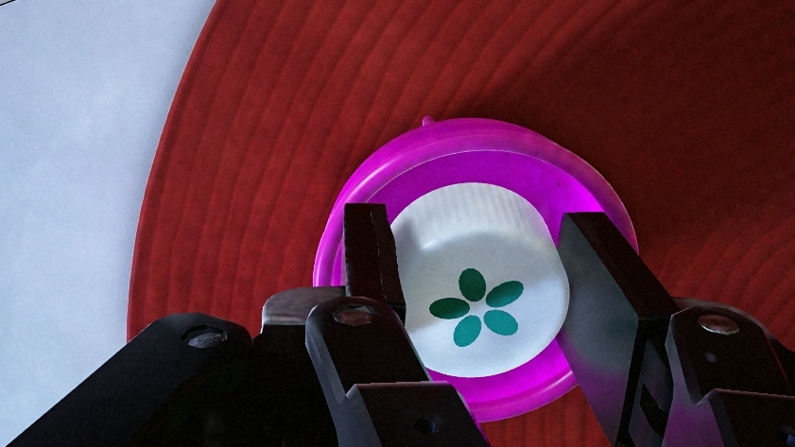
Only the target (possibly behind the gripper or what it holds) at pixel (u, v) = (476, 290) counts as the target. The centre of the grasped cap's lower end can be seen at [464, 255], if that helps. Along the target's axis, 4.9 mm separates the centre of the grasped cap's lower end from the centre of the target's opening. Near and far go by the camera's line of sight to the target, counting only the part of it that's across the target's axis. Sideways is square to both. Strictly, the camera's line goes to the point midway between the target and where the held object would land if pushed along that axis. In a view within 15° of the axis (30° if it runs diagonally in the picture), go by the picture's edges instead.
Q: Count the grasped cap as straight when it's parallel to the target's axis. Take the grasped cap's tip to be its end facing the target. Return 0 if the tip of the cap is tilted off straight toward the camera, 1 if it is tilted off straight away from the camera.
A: 0
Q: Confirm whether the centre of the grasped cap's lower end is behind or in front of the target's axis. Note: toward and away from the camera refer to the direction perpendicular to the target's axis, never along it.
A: In front
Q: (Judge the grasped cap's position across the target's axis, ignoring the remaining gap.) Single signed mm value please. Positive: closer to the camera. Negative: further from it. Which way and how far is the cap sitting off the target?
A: 10
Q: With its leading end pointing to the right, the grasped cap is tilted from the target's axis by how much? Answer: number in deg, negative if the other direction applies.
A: 2
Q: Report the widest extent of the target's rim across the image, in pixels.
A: 296 px
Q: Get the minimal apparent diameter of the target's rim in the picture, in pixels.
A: 259 px
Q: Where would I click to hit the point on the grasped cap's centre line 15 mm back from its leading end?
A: [477, 305]
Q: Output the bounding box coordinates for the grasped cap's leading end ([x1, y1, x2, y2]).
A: [379, 180, 550, 325]
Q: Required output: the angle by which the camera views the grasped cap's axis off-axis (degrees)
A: 33 degrees
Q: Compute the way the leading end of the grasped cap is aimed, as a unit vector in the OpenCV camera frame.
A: [0.00, -0.51, 0.86]
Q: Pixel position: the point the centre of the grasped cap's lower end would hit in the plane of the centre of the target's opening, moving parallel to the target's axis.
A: [460, 244]
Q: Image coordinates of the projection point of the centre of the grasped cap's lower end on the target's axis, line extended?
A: [480, 302]
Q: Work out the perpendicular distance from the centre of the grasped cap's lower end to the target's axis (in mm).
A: 10 mm
